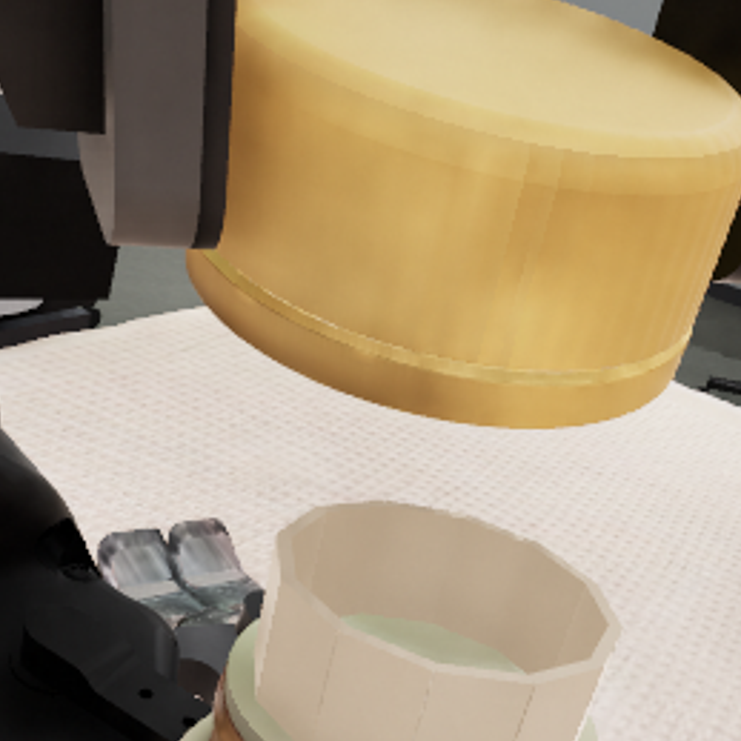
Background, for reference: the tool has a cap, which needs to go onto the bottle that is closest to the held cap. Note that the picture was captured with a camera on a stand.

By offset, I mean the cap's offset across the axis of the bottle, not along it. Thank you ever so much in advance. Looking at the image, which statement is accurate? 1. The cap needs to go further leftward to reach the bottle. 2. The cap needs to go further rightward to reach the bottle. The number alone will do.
2
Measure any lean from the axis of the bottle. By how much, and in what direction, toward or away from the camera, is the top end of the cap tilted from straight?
11° toward the camera
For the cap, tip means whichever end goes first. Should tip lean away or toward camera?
toward
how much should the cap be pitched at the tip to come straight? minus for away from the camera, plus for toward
+11°
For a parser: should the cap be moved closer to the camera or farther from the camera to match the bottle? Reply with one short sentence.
It should be moved farther from the camera.
